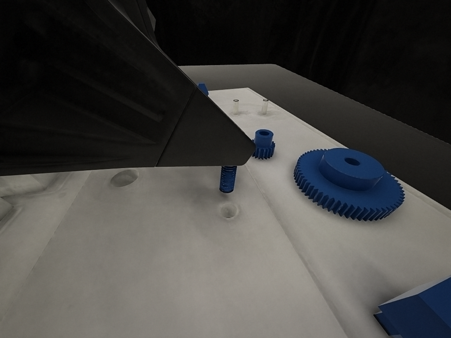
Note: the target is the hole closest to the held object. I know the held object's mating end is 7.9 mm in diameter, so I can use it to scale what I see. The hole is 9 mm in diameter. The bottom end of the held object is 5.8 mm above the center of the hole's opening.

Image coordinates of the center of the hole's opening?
x=228, y=210
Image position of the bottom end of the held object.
x=226, y=188
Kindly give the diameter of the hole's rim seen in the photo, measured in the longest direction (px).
17
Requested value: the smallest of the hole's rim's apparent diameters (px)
14
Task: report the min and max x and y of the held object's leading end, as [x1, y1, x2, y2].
[219, 184, 233, 193]
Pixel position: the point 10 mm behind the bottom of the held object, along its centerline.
x=228, y=173
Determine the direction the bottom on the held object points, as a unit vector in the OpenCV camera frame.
[-0.09, 0.86, 0.49]
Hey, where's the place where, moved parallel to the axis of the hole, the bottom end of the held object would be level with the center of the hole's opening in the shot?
x=226, y=195
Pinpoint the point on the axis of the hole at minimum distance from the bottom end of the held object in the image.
x=228, y=203
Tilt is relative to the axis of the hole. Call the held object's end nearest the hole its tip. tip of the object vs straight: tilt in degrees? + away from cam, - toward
-10°
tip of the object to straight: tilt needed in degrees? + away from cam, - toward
+10°
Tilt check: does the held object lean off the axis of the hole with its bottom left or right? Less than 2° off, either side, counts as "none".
Left
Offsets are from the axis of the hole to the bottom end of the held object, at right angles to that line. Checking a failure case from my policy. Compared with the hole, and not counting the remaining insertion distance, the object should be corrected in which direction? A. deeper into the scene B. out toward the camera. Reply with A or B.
B
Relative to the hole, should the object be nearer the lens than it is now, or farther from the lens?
Nearer
